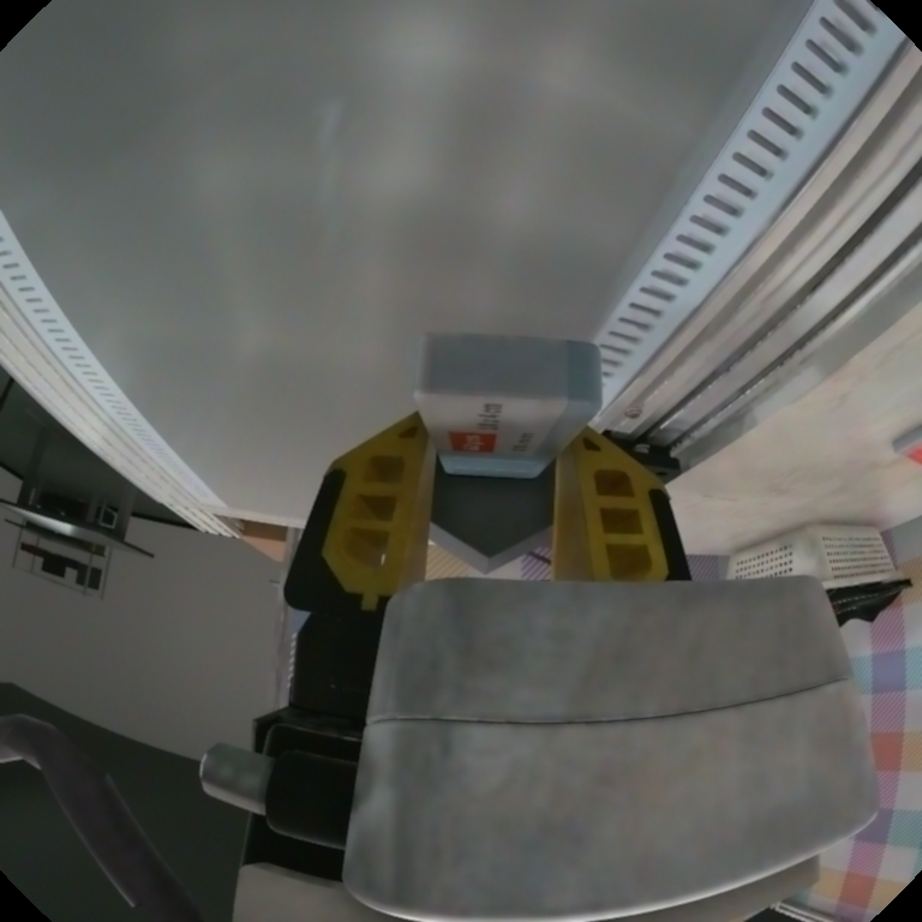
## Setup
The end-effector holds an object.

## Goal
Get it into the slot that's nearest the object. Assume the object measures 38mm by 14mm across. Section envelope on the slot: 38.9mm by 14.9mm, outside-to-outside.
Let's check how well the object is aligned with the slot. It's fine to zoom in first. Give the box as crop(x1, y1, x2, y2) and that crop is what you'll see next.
crop(270, 130, 660, 520)
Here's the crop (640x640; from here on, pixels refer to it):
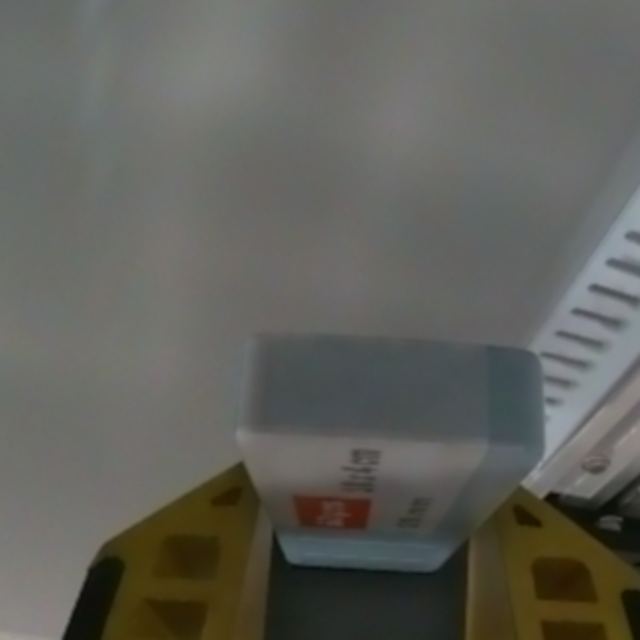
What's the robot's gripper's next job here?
Swing the object's back end 14° away from the viewer, pivoting on its leading end. Then guide it straight in.
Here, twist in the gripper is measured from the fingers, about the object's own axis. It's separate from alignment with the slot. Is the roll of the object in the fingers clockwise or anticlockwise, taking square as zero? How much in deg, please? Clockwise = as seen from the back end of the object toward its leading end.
0°
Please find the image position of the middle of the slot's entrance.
[364, 544]
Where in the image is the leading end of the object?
[363, 541]
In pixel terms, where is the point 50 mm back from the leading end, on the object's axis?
[373, 492]
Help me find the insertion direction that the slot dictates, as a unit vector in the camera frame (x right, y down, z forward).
[0.02, 0.41, 0.91]
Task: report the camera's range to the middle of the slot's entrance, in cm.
17.9 cm
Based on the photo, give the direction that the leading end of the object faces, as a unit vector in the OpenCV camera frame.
[0.03, 0.18, 0.98]
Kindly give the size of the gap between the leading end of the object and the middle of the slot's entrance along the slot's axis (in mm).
1.5 mm
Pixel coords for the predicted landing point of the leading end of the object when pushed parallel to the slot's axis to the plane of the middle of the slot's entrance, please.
[363, 543]
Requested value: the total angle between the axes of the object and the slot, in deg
14°
